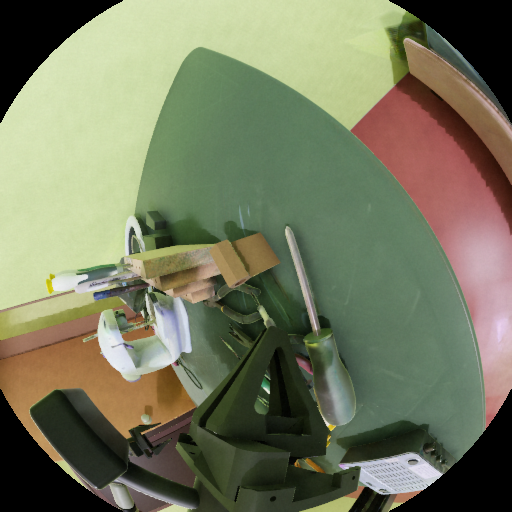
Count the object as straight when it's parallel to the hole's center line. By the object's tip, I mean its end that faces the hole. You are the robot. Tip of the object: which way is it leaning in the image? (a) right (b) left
a
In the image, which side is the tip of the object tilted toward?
Right
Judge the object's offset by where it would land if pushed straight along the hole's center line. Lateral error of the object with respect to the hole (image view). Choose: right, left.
Right
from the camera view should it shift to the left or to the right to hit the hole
to the left
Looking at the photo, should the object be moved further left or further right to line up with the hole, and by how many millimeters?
Further left, 3.0 mm
